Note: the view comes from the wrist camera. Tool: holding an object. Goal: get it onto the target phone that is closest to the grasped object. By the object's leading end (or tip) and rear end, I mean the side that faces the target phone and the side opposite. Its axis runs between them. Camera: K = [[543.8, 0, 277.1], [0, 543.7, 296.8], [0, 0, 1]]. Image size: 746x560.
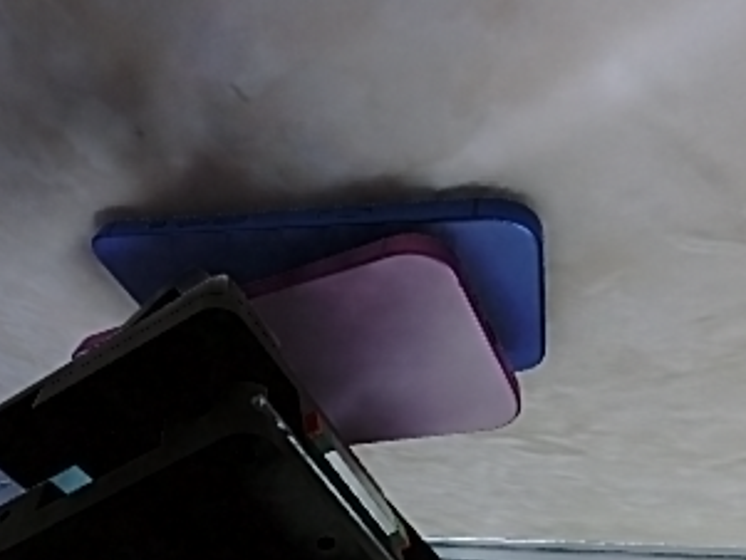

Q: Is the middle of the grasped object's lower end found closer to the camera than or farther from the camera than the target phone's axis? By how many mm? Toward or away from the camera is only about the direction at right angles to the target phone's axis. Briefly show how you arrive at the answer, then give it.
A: Leading end at [272, 369], target phone at [298, 303]
Gap along the axis ≈ 18.1 mm
Pushed straight on, it lands at [287, 326]
Its miss has a component of 25.0 px farther from the camera
Scale that way ≈ 1.5 px/mm
Offset = 25.0 / 1.5 = 16.7 mm
So: farther, 16.7 mm
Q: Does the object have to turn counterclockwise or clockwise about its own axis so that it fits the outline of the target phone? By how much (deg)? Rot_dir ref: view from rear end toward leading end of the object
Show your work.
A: Across its leading end, its midline runs from [212, 293] to [322, 432]
Matched to the target phone, that would run from [237, 289] to [300, 433]
So it's rolled about 15° counterclockwise
So: clockwise, 15°
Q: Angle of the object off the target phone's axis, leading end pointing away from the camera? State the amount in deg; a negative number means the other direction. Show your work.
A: Leading end at [272, 369]
10 mm back along its center line: [263, 391]
If it were straight, that would be at [262, 394]
The difference has a component of 2.6 px closer to the camera
At about 1.19 px/mm, that's 2.6 / 1.19 = 2.2 mm
Its rear end leans asin(2.2 / 10) = 13° that way, so its leading end points farther from the camera
So: 13
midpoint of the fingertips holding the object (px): [248, 361]
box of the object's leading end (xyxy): [69, 218, 531, 450]
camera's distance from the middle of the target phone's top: 18.2 cm
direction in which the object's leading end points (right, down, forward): [0.27, -0.65, 0.71]
